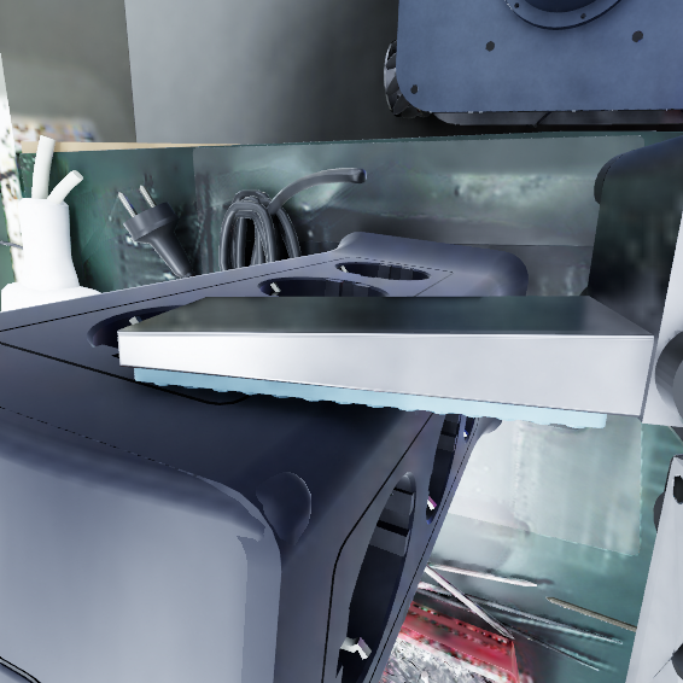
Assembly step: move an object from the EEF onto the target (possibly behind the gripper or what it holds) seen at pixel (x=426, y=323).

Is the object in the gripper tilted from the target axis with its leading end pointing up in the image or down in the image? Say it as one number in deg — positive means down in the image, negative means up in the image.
3
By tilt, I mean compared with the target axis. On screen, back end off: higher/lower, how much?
Higher, 3°
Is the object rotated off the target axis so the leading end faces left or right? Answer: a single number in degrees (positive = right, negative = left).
-4
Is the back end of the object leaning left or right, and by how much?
Right, 4°
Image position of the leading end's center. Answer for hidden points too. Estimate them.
(417, 332)
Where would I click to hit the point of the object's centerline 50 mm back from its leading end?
(388, 356)
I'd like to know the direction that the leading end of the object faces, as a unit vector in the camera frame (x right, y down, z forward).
[0.33, -0.17, 0.93]
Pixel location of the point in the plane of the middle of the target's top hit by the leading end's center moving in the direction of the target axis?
(428, 324)
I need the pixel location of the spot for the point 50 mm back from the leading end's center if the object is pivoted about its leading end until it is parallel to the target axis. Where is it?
(380, 361)
